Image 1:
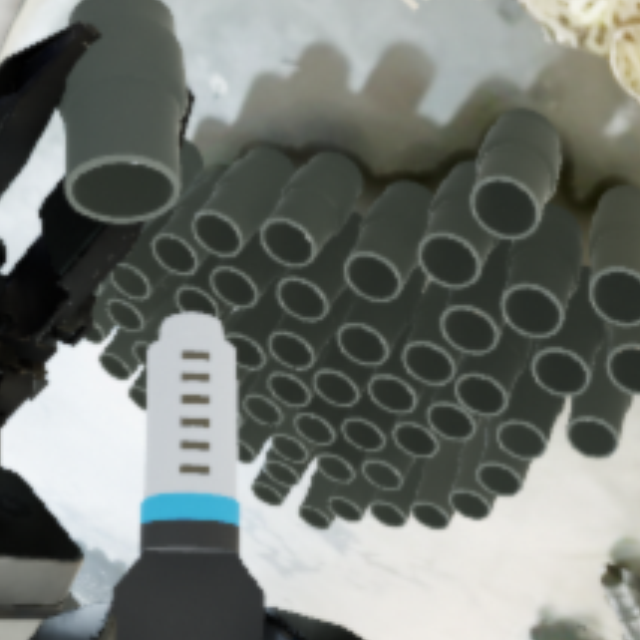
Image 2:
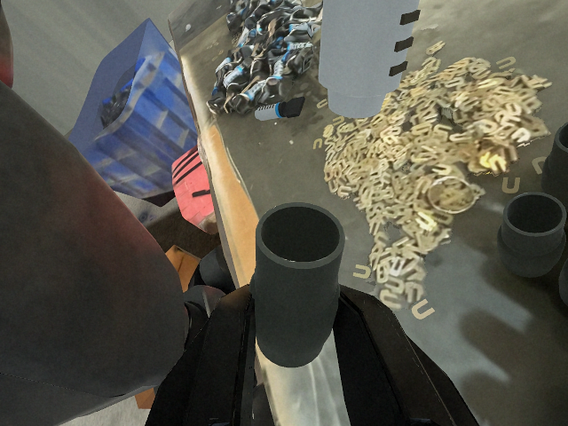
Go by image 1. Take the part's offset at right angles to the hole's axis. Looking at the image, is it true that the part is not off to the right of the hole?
No

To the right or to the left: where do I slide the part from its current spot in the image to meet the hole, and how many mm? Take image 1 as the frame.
To the left, 11 mm

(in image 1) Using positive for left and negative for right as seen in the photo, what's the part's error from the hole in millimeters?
-11 mm

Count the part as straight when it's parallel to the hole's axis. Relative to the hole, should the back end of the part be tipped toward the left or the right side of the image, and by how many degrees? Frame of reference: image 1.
Toward the right side, 2 degrees

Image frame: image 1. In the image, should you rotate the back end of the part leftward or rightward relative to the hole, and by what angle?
Rightward, 2°

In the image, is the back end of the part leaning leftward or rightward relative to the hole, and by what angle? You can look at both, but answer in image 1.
Leftward, 2°

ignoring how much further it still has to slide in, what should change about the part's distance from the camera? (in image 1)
make it closer

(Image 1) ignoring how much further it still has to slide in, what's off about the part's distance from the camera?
it's too far
